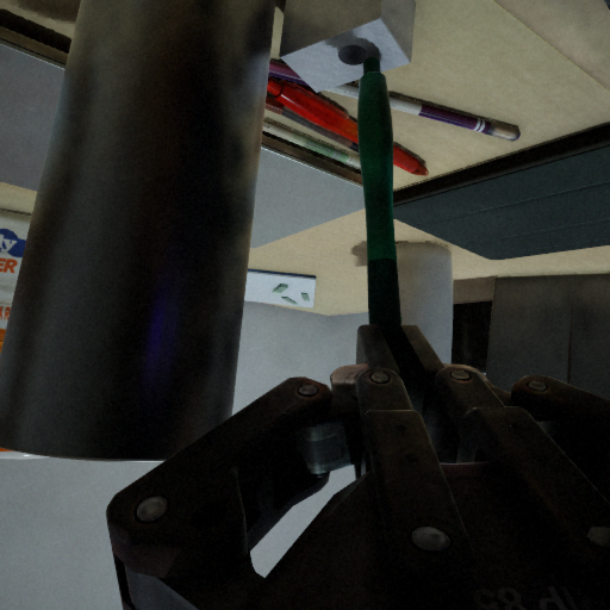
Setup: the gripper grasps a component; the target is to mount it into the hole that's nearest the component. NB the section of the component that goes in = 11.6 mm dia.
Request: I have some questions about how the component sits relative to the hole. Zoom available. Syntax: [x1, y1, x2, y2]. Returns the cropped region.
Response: [310, 30, 430, 150]
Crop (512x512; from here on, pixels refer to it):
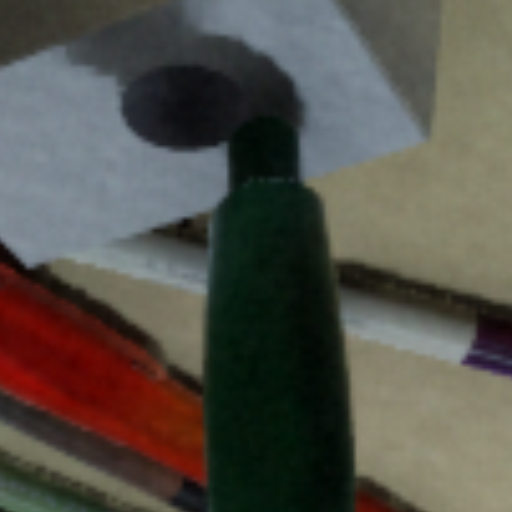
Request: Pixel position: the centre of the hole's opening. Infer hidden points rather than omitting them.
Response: [183, 108]
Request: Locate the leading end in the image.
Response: [262, 134]
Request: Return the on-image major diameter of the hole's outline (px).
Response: 128 px
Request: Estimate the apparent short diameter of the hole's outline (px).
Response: 86 px
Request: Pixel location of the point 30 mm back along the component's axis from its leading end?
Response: [276, 405]
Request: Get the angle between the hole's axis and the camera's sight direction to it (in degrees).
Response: 53°
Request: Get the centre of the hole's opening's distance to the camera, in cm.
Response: 22.3 cm
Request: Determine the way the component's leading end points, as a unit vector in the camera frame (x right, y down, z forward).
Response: [-0.01, -0.97, 0.24]
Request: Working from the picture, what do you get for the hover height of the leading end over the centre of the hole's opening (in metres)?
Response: 0.0013 m
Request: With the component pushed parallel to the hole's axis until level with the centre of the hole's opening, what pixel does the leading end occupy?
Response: [264, 122]
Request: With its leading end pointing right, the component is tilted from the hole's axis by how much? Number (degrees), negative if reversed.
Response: -7
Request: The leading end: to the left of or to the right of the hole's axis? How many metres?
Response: right, 0.0079 m
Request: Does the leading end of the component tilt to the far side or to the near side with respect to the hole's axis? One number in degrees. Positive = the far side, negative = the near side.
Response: 5
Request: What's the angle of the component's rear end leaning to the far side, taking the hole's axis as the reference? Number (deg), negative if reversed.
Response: -5
